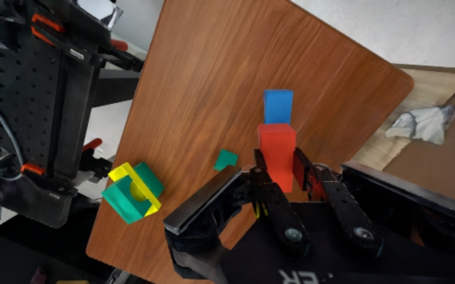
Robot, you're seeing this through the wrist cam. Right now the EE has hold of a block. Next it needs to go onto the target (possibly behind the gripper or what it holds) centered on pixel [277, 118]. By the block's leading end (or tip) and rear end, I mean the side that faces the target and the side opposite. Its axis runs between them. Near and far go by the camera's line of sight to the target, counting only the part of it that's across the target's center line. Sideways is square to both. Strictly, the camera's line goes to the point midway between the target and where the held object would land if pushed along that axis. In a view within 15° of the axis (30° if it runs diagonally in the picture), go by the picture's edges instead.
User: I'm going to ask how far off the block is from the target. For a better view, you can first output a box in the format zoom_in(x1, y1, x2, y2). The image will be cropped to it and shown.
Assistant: zoom_in(210, 70, 360, 220)
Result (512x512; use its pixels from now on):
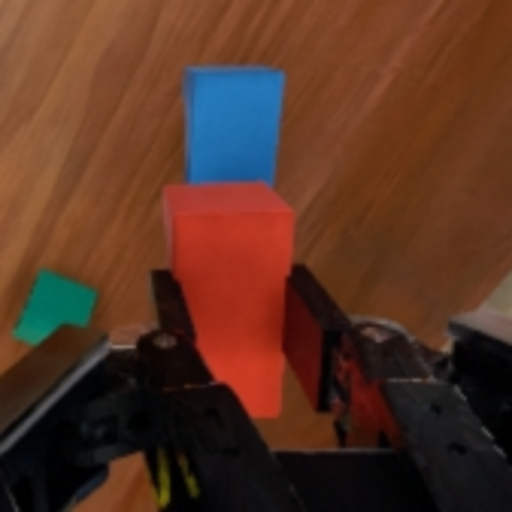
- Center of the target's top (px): [232, 165]
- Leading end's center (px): [211, 277]
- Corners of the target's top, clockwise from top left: [193, 72], [286, 70], [268, 249], [184, 249]
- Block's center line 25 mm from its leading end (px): [226, 315]
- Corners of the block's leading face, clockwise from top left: [162, 184], [266, 179], [255, 362], [162, 364]
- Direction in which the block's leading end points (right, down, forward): [0.06, -0.35, 0.93]
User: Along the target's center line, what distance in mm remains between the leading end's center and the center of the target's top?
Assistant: Hard to tell from this far: roughly 21 to 43 mm. A closer look would settle it.
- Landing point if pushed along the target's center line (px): [197, 243]
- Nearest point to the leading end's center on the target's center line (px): [252, 188]
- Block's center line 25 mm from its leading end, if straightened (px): [225, 314]
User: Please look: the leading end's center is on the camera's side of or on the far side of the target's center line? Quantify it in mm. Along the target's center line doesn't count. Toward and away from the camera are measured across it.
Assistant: Far side, 18.7 mm
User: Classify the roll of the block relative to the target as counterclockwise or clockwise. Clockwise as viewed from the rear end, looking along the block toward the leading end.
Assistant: Counterclockwise
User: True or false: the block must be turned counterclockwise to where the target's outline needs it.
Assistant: False
